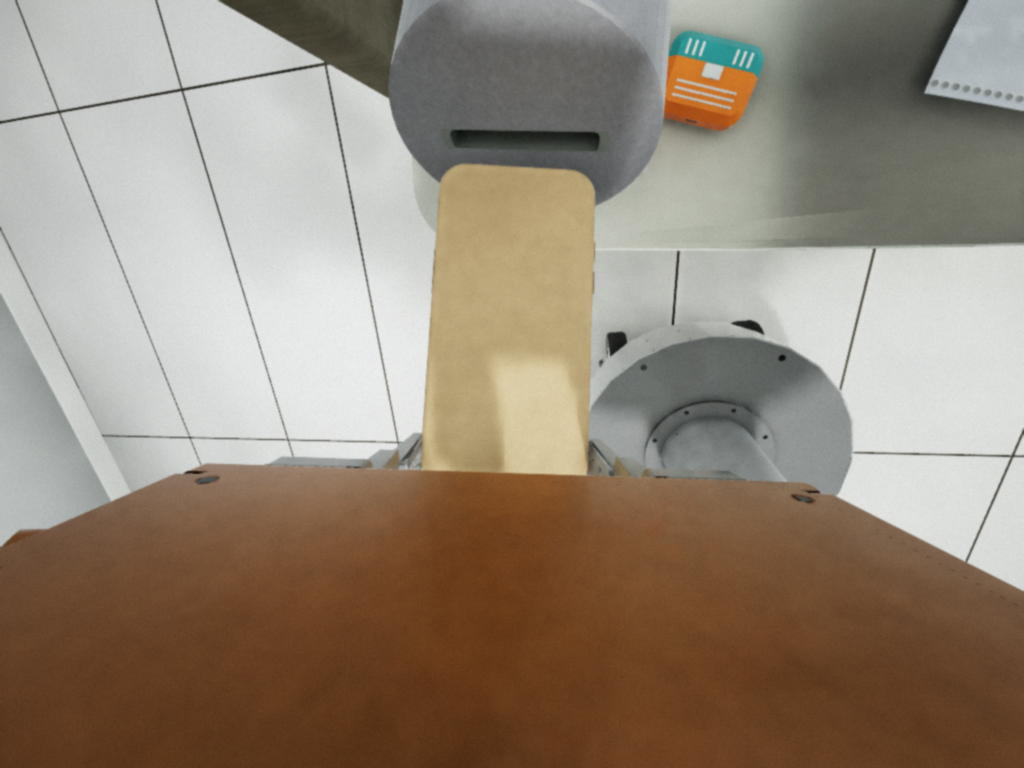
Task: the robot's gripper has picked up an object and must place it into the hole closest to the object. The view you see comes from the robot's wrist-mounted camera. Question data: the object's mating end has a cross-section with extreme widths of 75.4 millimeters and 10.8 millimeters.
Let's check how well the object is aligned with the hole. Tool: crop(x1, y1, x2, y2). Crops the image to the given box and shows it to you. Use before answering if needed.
crop(280, 50, 770, 540)
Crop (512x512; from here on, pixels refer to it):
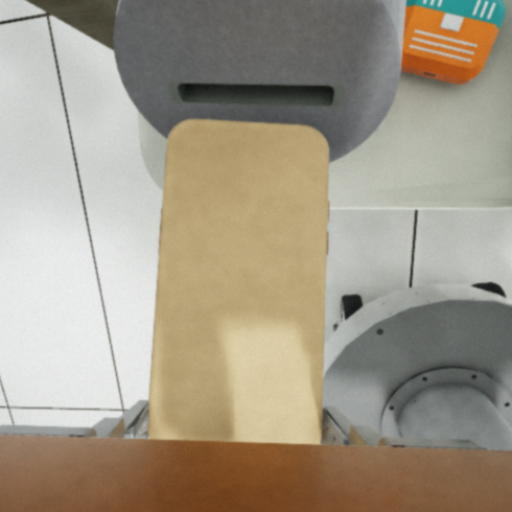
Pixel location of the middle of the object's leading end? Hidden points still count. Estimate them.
(249, 126)
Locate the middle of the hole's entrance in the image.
(254, 94)
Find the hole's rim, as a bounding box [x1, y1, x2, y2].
[175, 83, 335, 105]
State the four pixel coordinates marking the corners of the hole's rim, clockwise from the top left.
(175, 83), (335, 85), (332, 105), (182, 102)
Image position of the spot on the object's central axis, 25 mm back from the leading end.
(246, 177)
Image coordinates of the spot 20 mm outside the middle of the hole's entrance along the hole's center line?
(249, 131)
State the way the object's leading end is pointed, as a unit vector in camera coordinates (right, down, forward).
[0.05, -0.99, 0.10]
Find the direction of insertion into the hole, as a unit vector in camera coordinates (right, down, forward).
[0.12, -0.98, 0.14]
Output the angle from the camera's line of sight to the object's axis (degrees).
54.7
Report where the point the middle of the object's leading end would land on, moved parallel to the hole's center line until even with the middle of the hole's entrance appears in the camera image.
(254, 87)
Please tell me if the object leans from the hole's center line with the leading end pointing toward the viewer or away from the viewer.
toward
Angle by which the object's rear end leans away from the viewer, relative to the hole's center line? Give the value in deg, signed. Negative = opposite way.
2.1
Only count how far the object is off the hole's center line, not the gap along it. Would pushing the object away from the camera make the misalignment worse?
No
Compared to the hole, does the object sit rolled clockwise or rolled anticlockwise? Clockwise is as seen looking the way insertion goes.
clockwise
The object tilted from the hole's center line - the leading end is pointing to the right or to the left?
left
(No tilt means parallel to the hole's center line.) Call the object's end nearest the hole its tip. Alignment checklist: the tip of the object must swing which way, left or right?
right
